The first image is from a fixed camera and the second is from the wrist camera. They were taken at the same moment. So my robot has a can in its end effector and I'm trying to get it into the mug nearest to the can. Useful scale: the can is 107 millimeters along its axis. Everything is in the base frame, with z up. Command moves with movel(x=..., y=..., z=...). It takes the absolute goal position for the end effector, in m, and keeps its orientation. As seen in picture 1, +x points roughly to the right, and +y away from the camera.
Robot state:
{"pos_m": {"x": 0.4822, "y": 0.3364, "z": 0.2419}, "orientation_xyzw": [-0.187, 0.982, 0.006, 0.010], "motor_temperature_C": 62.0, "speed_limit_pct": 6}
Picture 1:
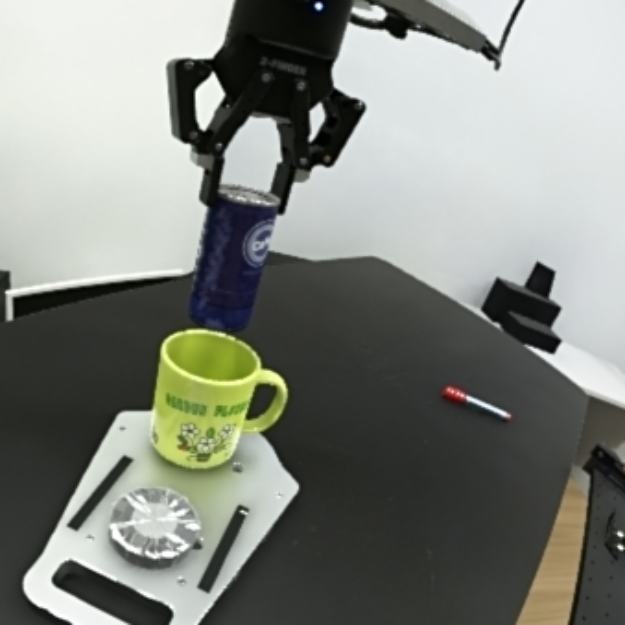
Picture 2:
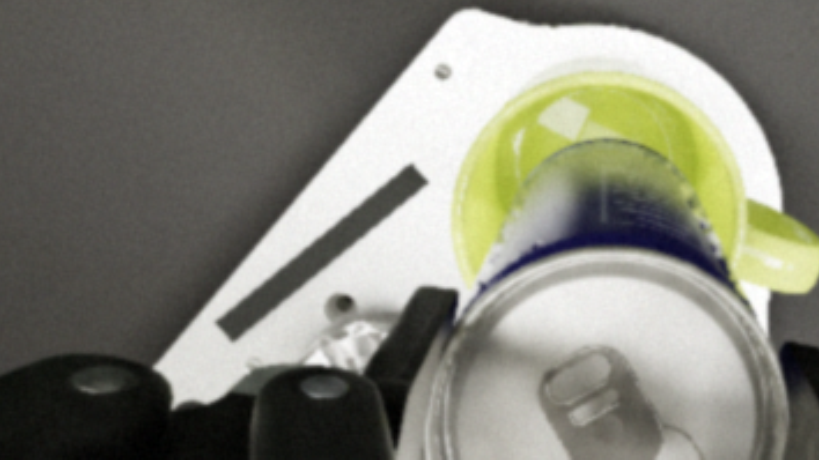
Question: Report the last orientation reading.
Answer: [-0.187, 0.982, 0.006, 0.010]

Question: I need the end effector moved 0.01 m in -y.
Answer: movel(x=0.4822, y=0.3264, z=0.2419)
